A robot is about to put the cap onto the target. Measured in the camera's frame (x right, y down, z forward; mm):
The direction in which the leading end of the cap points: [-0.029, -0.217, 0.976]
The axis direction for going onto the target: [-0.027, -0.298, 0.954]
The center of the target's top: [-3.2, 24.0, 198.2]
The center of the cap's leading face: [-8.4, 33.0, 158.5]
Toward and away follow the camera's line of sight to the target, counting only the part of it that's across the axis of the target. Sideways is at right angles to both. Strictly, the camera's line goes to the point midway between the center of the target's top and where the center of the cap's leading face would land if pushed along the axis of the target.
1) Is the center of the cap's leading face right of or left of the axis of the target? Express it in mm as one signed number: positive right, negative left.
-6.3
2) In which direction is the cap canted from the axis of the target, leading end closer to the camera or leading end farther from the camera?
farther
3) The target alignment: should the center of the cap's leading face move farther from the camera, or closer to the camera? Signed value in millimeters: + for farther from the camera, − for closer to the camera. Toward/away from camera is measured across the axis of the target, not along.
+3.2
